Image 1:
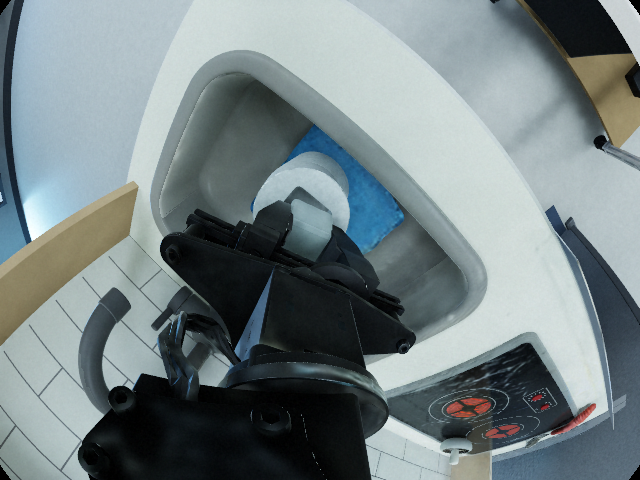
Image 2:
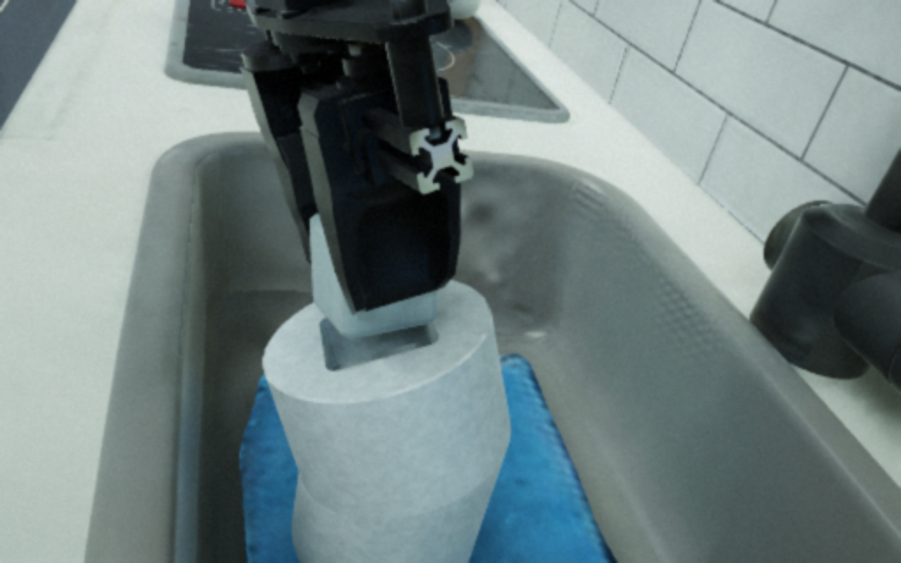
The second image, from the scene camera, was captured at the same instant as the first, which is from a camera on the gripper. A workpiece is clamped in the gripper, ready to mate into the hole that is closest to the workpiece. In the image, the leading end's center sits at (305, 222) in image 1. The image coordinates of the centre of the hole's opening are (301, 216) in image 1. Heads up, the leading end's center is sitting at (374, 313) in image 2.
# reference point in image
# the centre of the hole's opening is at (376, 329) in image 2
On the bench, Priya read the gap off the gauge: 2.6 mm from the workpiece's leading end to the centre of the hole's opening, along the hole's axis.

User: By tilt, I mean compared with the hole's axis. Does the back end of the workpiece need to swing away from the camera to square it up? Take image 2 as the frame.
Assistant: No
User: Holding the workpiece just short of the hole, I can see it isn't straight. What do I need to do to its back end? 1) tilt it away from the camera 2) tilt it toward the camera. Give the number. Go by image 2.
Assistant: 2
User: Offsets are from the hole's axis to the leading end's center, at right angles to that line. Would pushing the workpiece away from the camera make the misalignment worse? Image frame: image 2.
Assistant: Yes
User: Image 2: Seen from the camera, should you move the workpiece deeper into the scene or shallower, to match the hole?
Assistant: Shallower
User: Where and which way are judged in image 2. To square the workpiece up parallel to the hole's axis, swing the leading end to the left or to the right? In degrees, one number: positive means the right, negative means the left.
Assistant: +12.2
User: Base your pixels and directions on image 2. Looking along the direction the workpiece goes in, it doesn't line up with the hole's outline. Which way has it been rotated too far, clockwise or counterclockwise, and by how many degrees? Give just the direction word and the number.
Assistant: counterclockwise 14.9
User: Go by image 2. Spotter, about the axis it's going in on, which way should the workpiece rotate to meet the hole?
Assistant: Clockwise
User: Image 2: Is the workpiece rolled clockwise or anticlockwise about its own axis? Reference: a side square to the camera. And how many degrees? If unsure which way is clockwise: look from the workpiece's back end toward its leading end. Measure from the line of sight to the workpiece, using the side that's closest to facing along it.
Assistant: anticlockwise, 22.0°
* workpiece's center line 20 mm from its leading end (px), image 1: (301, 241)
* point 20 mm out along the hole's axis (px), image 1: (301, 228)
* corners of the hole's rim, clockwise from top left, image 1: (298, 184), (334, 214), (304, 246), (268, 219)
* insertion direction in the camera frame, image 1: [-0.06, -0.39, 0.92]
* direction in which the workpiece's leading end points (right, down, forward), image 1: [0.05, -0.55, 0.83]
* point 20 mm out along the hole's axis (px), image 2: (358, 258)
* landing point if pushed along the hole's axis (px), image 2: (376, 322)
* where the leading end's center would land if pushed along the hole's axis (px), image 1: (305, 220)
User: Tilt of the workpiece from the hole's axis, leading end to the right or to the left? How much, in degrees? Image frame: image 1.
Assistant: right, 6.3°
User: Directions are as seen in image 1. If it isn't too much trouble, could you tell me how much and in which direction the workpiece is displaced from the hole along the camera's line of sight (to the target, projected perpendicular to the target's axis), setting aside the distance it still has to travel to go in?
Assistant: 2.6 mm away from the camera
